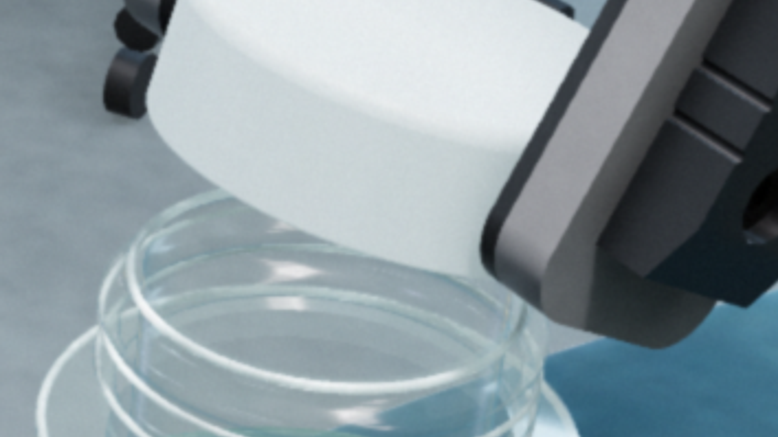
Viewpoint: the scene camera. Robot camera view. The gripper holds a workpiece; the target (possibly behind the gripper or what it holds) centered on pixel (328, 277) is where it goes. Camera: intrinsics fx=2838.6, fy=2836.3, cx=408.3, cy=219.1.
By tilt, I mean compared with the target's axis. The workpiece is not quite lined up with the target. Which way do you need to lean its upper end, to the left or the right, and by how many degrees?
To the left, 10.3°

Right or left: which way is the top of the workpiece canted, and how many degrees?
Right, 10.3 degrees

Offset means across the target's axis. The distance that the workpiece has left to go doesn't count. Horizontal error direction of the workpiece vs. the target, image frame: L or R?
R

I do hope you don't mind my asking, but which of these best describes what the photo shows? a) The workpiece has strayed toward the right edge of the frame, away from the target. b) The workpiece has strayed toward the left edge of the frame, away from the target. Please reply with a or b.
a

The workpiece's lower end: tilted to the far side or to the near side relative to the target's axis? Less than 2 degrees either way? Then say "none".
near side

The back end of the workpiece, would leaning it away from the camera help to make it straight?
No

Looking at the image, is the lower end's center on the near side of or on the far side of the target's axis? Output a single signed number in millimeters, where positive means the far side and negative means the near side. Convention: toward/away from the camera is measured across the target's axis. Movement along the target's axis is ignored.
+5.4

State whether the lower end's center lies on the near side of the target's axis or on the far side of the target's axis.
far side
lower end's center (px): (385, 163)
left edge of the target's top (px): (122, 251)
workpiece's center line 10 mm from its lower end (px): (422, 49)
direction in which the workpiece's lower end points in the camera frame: [-0.30, 0.88, 0.36]
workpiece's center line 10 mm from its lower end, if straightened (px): (399, 49)
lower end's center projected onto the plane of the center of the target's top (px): (374, 249)
